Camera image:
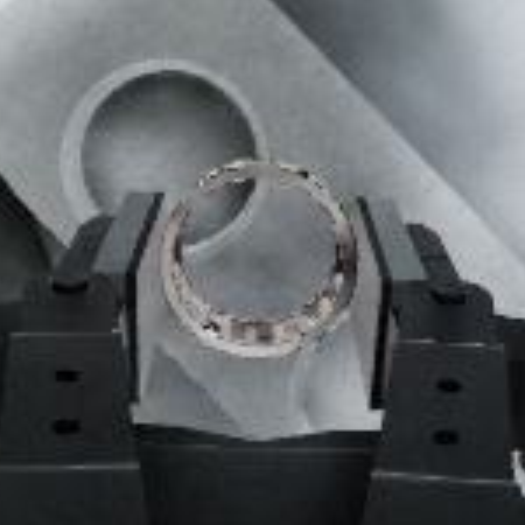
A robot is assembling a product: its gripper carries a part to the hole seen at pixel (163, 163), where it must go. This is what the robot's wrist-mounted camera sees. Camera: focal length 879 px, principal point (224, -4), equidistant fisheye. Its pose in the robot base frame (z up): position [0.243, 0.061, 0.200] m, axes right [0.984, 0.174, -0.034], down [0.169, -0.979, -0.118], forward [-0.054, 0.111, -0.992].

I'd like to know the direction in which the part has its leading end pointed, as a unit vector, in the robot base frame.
[0.01, 0.00, -1.00]
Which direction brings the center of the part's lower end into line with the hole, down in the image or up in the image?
Up
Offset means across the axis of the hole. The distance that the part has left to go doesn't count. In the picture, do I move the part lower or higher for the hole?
Move it higher in the picture.
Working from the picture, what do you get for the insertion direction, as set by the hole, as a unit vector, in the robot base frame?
[0.00, 0.00, -1.00]
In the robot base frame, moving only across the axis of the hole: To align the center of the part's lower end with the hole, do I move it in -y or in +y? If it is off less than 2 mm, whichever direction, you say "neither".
+y
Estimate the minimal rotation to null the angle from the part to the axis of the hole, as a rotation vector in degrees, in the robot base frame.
[0, 0, 0]
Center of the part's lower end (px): (258, 246)
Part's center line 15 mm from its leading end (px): (258, 260)
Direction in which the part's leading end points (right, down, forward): [0.04, 0.12, 0.99]
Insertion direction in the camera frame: [0.03, 0.12, 0.99]
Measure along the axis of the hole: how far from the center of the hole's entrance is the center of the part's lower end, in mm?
Unclear when looking along the axis: probably 5 to 24 mm. A look from the side would settle it.
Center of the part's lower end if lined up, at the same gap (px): (156, 168)
